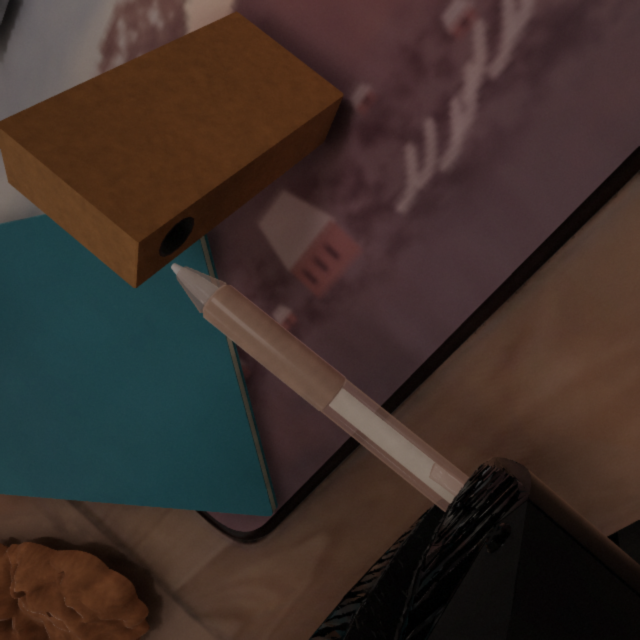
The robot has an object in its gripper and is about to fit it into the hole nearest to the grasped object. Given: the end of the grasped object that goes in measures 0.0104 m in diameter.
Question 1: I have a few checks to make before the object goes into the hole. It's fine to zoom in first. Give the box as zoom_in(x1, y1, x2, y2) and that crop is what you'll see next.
zoom_in(100, 140, 340, 380)
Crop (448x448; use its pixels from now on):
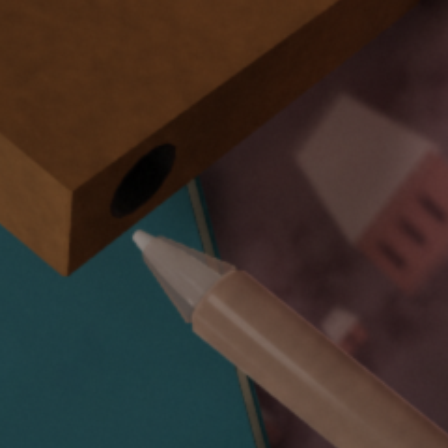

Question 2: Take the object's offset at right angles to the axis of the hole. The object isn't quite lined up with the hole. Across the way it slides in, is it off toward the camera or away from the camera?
toward

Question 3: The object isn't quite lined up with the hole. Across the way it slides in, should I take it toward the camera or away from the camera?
away

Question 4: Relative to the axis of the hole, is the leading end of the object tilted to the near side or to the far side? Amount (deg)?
Near side, 0.8°

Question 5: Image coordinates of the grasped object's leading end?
(136, 234)

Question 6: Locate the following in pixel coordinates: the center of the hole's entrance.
(143, 181)

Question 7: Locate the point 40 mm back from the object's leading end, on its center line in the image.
(370, 422)

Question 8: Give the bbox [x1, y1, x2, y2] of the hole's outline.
[113, 148, 172, 213]

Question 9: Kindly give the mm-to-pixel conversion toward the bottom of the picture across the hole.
7.1

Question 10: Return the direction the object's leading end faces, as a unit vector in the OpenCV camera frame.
[-0.78, -0.62, 0.07]

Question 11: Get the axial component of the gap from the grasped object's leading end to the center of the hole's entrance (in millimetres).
6.7 mm

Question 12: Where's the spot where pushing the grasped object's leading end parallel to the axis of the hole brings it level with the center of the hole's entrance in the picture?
(98, 202)
